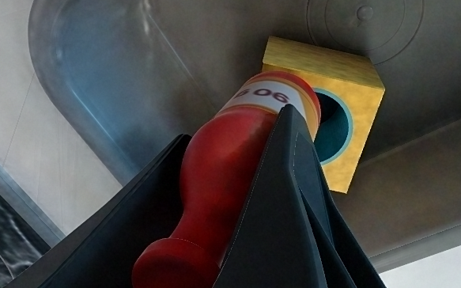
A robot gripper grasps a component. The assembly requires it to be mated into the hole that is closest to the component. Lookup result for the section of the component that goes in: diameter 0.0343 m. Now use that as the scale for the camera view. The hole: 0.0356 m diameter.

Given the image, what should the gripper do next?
Swing the component's back end 9° right and 3° away from the camera, pivoting on its leading end. Shift the component 12.3 mm right and 15.1 mm away from the camera. Then push it straight in.
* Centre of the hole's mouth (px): x=307, y=129
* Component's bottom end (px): x=278, y=111
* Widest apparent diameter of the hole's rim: 81 px
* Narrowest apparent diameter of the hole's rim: 72 px
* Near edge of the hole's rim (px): x=309, y=91
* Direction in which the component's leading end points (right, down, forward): [0.28, -0.38, 0.88]
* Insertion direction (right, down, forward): [0.12, -0.44, 0.89]
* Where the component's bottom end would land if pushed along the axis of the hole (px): x=279, y=96
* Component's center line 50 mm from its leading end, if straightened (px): x=270, y=179
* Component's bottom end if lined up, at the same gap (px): x=308, y=145
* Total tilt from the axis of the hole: 10°
